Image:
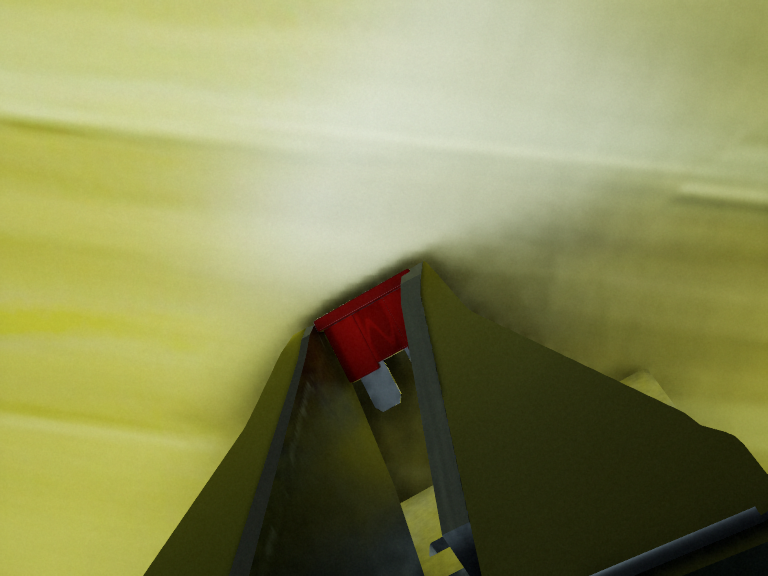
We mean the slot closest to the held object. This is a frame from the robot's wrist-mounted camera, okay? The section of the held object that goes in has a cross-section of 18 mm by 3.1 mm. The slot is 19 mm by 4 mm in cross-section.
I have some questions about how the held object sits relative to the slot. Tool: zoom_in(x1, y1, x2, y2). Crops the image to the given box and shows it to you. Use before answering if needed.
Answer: zoom_in(340, 226, 690, 576)
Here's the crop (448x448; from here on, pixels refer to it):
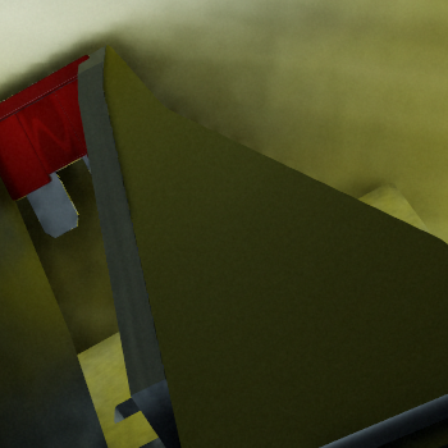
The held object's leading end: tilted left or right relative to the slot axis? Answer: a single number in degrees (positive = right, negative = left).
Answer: -8
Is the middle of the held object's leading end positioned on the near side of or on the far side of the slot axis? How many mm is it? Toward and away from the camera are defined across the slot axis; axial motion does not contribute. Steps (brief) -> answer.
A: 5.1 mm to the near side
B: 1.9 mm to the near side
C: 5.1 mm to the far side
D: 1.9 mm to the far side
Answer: Leading end at (96,216), slot at (174,383)
Gap along the axis ≈ 23.3 mm
Pushed straight in, it lands at (188,349)
Its miss has a component of 18.8 px to the far side
Scale that way ≈ 3.69 px/mm
Offset = 18.8 / 3.69 = 5.1 mm
=> C
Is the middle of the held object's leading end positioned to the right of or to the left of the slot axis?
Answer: right
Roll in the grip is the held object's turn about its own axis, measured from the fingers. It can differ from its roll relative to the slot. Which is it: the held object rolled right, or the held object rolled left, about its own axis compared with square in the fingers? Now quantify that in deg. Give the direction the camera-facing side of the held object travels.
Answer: 0°
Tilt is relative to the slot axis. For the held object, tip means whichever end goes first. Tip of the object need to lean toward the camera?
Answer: No
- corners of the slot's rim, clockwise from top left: (114,406), (235,341), (238,358), (114,424)
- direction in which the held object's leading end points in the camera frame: [0.46, 0.88, -0.14]
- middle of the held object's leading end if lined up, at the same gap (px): (77,245)
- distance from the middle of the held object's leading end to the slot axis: 6.6 mm
